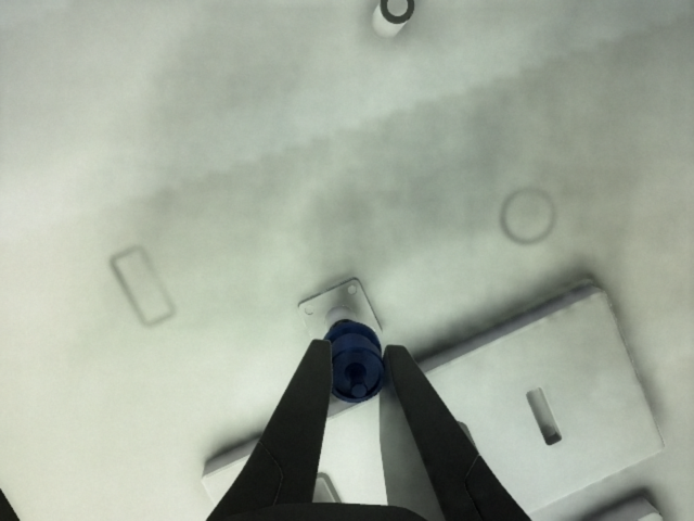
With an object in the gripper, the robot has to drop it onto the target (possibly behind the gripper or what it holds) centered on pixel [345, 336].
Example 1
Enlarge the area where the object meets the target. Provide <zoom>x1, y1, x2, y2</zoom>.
<zoom>270, 280, 400, 410</zoom>
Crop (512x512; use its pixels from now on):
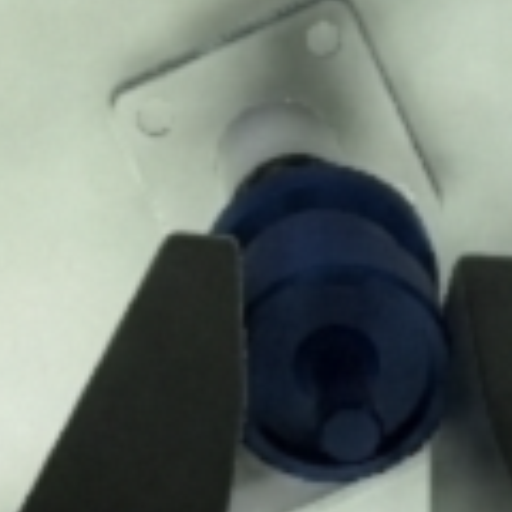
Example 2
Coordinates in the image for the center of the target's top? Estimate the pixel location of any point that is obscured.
(296, 222)
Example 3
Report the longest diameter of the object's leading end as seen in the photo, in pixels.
237 px
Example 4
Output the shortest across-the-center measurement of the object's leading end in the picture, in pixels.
218 px
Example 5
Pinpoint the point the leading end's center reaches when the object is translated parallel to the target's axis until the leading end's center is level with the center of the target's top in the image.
(314, 265)
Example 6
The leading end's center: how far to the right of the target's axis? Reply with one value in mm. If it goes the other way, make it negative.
0.3
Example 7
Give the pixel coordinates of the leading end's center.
(316, 271)
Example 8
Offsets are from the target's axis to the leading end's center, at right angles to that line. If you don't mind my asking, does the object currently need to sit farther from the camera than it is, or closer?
closer
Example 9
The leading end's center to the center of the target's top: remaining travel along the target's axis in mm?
1.4 mm
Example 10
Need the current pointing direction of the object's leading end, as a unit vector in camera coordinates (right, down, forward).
[-0.08, -0.26, 0.96]
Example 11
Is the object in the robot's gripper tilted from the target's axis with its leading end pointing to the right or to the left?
right
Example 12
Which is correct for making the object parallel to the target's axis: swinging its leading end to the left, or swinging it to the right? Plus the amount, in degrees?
left, 2.1 degrees
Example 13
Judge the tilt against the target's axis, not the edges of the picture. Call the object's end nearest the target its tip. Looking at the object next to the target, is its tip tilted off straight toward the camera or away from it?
Its tip is tilted off toward the camera.
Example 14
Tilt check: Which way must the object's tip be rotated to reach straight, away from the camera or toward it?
The tip must be rotated 5.9° away from the camera.
